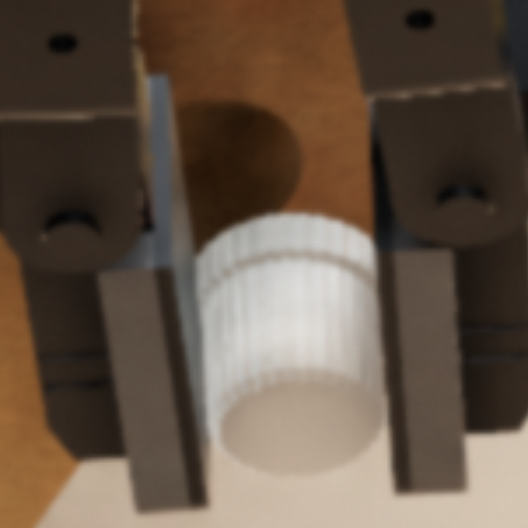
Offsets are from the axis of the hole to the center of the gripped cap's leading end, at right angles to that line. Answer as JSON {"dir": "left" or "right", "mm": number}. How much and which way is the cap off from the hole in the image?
{"dir": "right", "mm": 6.6}
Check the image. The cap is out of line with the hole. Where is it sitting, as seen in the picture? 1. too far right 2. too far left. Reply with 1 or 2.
1
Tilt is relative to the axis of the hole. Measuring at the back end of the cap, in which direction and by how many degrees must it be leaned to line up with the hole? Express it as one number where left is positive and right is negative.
-12°
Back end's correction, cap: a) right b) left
a
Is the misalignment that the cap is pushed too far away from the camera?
Yes
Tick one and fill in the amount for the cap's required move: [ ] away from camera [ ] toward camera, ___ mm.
Toward camera, 5.5 mm
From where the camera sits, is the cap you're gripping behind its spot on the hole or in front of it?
Behind
